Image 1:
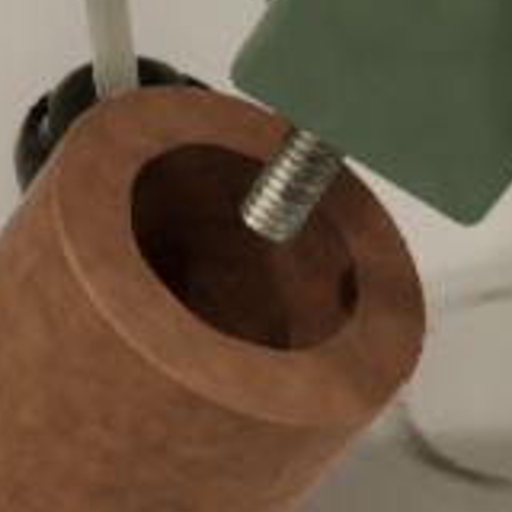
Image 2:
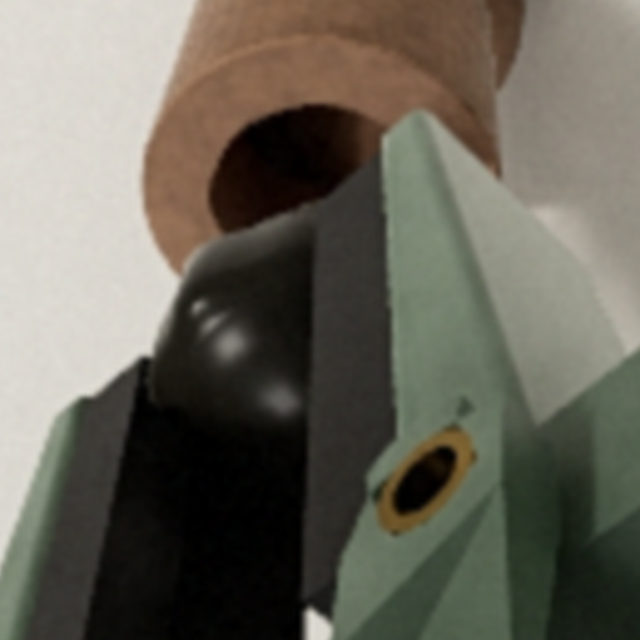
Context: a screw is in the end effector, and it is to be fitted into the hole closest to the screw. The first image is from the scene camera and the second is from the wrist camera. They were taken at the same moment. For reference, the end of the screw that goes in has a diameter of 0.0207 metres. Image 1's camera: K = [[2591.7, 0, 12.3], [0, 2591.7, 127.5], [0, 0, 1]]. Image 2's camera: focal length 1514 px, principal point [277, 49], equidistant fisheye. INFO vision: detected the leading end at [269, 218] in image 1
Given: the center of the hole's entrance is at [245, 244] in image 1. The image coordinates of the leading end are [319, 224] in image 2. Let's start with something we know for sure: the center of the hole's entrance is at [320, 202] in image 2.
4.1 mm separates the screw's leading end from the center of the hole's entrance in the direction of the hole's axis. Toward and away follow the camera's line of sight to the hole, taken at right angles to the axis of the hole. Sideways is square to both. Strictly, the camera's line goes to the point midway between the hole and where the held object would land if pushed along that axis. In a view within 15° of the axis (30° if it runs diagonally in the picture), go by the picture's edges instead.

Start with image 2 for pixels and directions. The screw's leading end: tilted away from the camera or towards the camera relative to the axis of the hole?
Away
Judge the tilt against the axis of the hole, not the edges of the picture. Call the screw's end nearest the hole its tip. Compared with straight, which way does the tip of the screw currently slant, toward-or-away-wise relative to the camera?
Away from the camera
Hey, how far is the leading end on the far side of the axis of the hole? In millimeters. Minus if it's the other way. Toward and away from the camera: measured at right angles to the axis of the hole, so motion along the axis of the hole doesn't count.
0.1
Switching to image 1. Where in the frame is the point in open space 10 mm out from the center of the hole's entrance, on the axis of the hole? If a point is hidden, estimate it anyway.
[297, 176]
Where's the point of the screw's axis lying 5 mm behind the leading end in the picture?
[294, 179]
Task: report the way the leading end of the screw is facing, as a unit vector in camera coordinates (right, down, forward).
[-0.39, 0.72, 0.58]
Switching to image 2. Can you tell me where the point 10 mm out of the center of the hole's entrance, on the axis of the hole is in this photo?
[313, 256]
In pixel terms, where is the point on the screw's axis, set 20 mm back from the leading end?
[310, 321]
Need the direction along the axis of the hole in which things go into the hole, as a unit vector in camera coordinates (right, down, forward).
[0.09, -0.45, 0.89]
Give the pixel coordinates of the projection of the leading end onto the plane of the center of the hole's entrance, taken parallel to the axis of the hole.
[322, 203]
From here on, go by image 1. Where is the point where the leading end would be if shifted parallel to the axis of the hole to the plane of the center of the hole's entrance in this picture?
[248, 245]
